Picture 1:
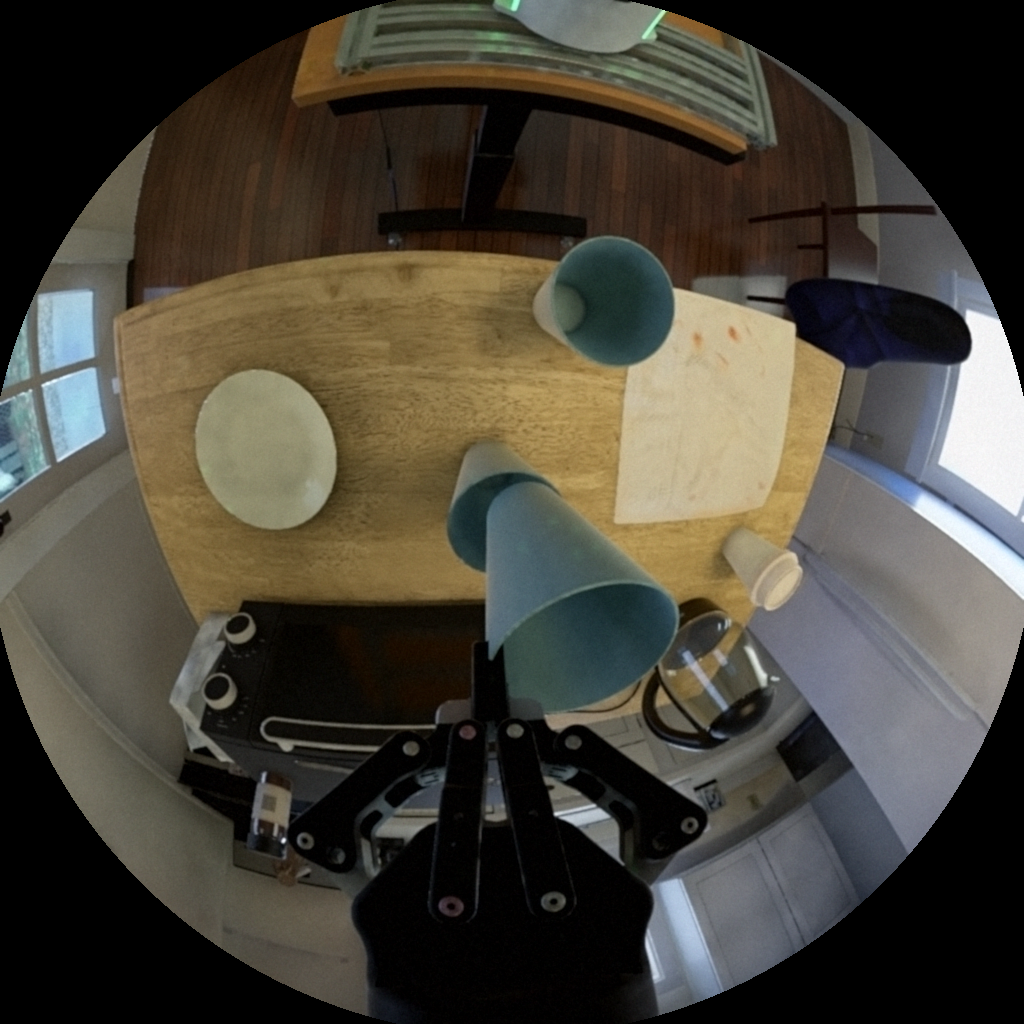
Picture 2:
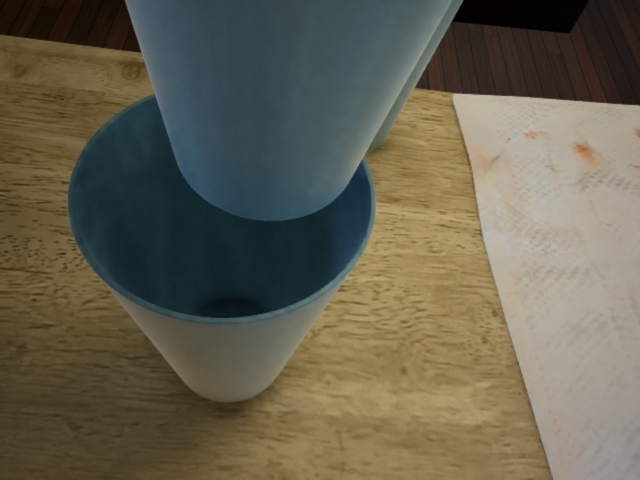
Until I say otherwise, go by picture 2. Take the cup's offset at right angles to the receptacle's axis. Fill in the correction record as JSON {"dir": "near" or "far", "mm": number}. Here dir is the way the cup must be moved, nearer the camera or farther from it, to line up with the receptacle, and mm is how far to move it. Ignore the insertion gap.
{"dir": "near", "mm": 11}

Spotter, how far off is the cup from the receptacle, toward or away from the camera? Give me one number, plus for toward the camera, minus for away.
-11 mm

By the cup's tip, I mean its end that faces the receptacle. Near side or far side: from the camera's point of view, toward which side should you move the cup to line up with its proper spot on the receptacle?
Near side

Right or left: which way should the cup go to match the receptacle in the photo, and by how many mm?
Left, 11 mm
